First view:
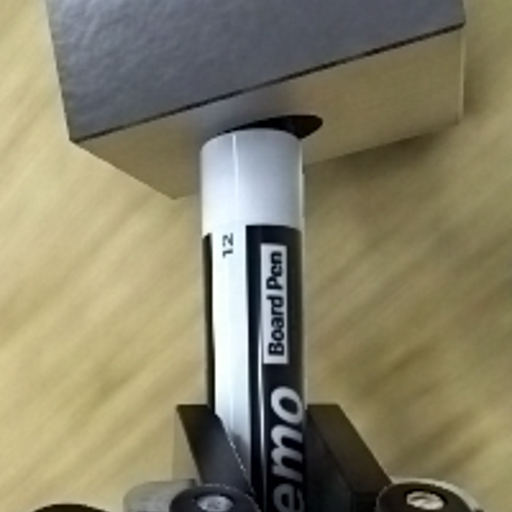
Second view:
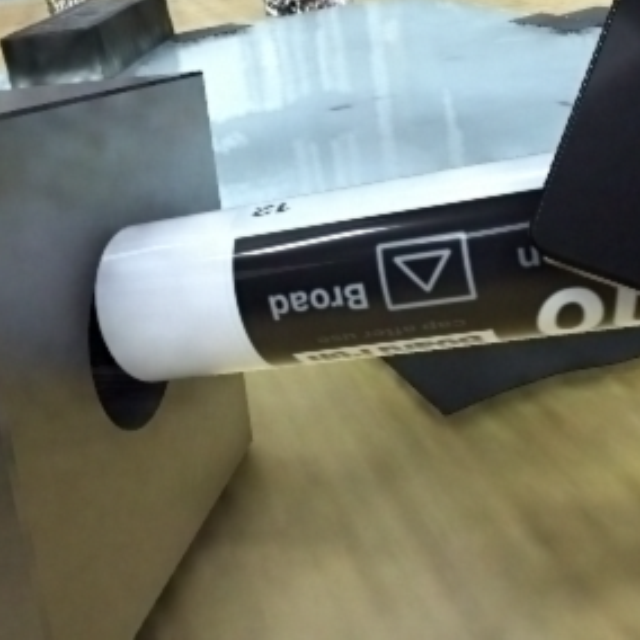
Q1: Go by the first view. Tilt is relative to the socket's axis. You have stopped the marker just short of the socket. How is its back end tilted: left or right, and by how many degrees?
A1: Left, 8°

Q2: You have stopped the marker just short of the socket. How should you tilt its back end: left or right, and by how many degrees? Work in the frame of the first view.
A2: Right, 8°

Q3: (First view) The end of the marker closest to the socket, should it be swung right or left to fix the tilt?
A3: It should be swung left.

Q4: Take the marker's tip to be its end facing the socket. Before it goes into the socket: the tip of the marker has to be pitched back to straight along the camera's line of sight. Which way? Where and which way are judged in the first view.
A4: Toward the lens

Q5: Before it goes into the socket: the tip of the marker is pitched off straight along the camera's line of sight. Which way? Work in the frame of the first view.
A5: Away from the lens

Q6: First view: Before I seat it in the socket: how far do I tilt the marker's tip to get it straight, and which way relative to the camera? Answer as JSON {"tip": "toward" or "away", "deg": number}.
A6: {"tip": "toward", "deg": 7}

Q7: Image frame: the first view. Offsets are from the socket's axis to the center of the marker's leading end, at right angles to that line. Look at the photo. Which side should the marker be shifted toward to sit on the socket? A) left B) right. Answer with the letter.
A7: B

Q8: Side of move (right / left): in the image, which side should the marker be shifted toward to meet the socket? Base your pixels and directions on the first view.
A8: Right

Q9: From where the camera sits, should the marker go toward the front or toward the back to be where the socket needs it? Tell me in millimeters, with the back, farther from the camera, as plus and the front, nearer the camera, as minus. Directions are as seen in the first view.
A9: +4.1 mm

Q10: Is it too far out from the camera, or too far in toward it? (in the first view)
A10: Too far in toward the camera, 4.1 mm.
